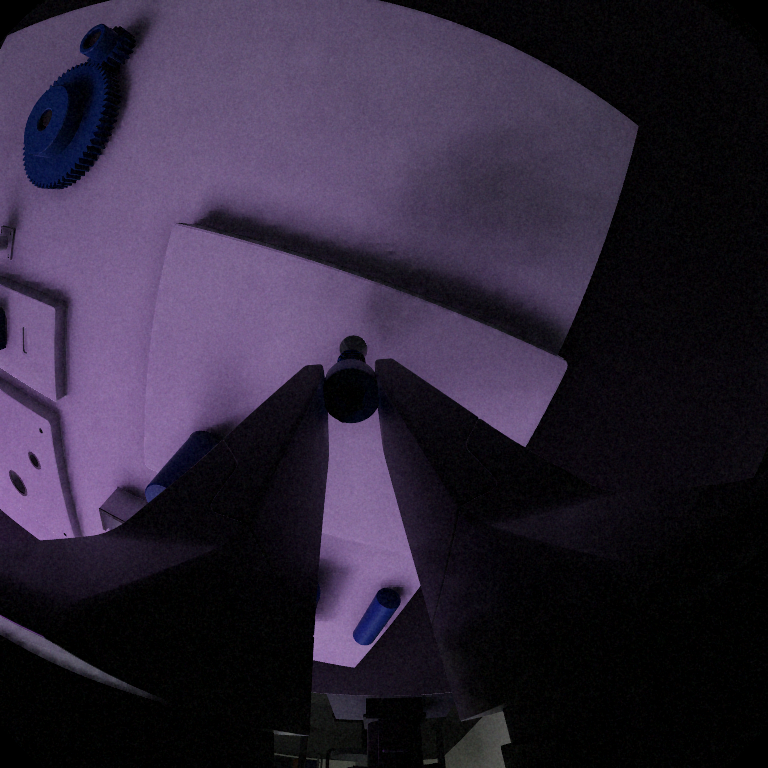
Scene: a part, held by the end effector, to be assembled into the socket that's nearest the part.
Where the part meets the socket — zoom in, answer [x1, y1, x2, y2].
[290, 310, 410, 430]
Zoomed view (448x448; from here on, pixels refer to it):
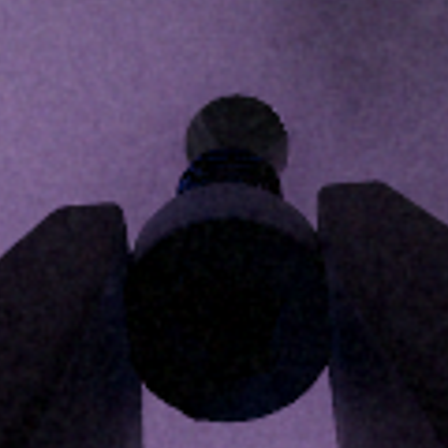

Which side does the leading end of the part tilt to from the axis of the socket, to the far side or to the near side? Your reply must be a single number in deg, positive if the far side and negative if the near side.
+3

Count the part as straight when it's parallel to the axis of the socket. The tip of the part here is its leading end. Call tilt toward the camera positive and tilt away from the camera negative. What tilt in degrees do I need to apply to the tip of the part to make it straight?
+3°

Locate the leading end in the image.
[229, 196]

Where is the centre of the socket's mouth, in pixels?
[237, 146]

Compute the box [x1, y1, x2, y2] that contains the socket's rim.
[186, 95, 288, 195]

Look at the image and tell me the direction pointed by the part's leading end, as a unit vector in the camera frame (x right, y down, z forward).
[-0.07, -0.31, 0.95]

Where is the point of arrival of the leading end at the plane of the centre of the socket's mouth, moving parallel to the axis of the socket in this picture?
[240, 152]

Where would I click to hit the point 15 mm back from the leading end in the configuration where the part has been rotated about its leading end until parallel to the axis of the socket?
[214, 262]

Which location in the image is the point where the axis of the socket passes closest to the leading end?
[226, 189]
